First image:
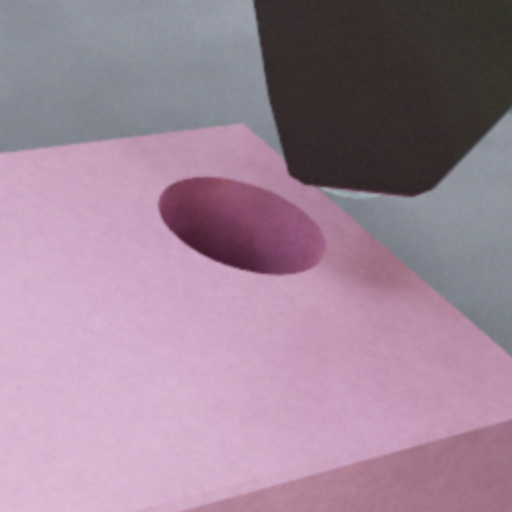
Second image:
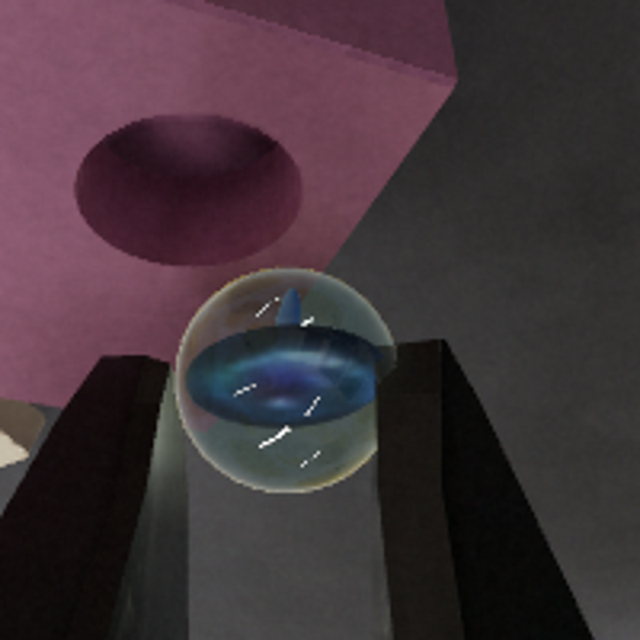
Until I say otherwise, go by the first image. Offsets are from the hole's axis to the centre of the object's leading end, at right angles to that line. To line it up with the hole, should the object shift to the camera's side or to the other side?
the camera's side
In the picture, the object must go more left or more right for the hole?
More left
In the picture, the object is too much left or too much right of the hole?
Too much right
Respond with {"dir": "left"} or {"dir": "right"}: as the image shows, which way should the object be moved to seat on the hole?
{"dir": "left"}
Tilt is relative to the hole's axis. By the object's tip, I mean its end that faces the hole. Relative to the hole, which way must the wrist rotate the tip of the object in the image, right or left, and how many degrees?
Right, 2 degrees
